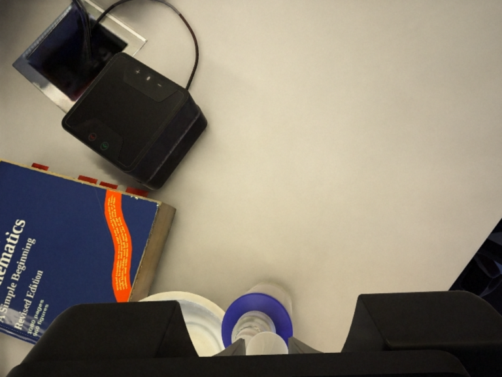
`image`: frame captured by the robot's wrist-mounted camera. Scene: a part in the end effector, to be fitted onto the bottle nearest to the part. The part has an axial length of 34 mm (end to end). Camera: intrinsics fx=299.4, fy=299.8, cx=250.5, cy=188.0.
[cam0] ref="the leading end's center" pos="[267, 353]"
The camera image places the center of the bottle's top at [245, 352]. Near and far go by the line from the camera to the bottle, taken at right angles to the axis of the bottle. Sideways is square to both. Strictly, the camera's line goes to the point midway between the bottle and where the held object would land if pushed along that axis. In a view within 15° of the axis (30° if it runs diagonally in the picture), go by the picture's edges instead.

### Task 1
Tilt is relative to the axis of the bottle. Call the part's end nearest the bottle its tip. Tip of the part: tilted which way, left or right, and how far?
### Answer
7° to the left
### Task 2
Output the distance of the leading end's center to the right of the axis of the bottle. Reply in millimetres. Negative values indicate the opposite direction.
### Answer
+11
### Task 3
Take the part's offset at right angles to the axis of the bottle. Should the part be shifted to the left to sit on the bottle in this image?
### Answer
Yes
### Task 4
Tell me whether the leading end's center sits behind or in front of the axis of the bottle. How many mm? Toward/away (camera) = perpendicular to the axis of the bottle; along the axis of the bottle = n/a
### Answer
in front, 5 mm
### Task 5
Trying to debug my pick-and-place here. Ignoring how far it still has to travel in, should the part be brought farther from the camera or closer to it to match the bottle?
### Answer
Farther
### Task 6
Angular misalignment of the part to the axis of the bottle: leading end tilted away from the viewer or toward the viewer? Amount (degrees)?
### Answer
toward, 4 degrees
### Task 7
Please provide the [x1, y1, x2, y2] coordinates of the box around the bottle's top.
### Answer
[230, 334, 261, 369]
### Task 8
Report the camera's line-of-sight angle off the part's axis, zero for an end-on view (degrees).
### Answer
21 degrees
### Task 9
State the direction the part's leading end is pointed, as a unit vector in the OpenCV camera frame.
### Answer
[0.04, 0.13, 0.99]
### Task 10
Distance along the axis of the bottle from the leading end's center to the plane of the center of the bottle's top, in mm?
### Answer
3 mm
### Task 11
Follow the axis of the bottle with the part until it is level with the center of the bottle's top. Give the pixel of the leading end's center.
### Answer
[267, 352]
